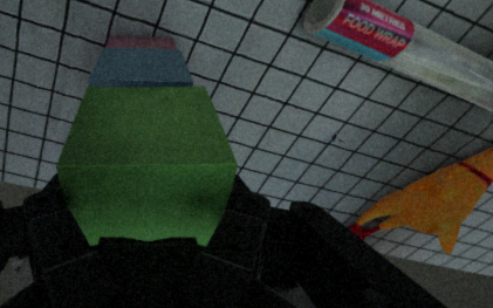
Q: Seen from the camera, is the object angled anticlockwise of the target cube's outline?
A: Yes
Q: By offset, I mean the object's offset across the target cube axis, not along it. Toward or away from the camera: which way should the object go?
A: Away from the camera
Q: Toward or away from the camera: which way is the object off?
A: Toward the camera
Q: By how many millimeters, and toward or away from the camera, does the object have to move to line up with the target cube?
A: 4 mm away from the camera.
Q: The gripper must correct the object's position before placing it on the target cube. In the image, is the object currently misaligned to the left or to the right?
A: To the right
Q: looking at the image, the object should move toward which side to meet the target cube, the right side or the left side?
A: the left side
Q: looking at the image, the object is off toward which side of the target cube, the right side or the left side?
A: the right side
